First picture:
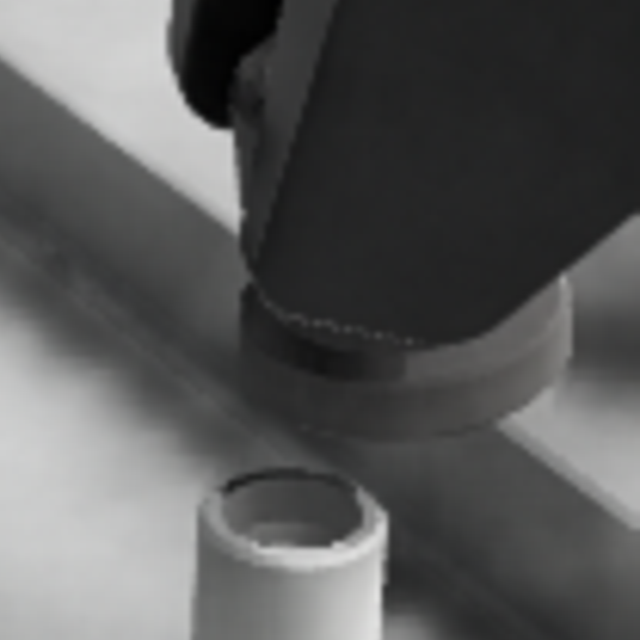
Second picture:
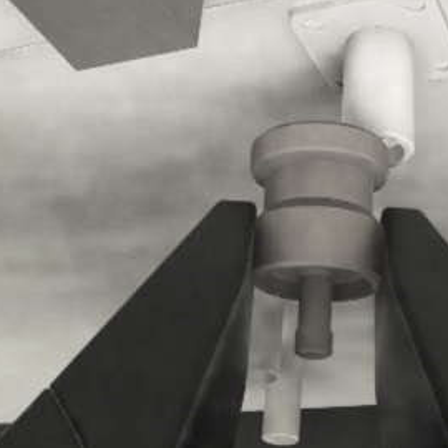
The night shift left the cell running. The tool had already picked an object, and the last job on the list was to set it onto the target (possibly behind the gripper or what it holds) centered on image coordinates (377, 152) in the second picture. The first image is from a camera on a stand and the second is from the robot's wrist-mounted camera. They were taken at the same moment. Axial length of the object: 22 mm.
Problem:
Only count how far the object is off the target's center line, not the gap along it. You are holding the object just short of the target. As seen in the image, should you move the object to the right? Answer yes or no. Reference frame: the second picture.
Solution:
Yes
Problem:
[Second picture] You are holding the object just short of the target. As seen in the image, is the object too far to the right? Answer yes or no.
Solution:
No
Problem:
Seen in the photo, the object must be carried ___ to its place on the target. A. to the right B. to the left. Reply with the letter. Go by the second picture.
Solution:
A
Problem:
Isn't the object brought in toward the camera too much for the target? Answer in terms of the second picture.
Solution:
Yes
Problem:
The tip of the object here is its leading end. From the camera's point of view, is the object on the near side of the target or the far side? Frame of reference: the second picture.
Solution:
The near side.
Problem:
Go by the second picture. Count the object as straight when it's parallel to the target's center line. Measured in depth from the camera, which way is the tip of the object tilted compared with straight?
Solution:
Toward the camera
